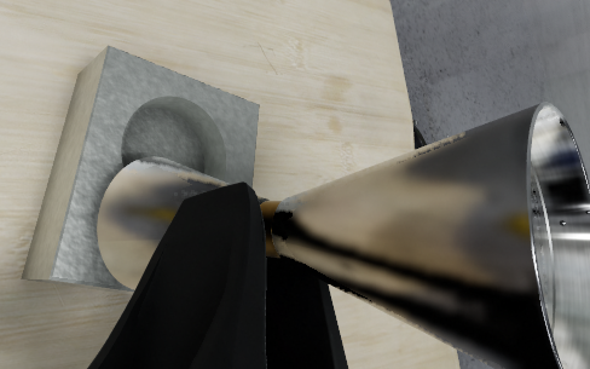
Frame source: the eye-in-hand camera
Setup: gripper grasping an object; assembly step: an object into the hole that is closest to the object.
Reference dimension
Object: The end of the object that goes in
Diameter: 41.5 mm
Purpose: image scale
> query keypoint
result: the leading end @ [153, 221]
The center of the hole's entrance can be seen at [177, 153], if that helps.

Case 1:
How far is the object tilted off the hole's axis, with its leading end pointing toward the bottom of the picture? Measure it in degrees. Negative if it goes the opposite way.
-9
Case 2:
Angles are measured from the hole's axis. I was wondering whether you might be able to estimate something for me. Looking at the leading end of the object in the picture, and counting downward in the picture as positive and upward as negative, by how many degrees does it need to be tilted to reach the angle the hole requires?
+9°
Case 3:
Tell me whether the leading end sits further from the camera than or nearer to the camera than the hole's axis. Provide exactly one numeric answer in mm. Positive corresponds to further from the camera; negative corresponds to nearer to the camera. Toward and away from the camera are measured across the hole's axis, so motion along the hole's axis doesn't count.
-19
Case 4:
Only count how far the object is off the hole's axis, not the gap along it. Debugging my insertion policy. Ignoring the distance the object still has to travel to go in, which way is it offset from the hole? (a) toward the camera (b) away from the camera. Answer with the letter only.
a
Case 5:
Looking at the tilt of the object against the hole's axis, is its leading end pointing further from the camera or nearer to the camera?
nearer
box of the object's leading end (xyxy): [96, 156, 201, 291]
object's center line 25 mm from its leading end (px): [206, 224]
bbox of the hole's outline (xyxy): [121, 96, 226, 214]
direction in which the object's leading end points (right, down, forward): [-0.70, 0.17, 0.69]
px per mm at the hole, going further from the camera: 2.4
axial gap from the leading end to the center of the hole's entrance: 6 mm
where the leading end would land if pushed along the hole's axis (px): [145, 223]
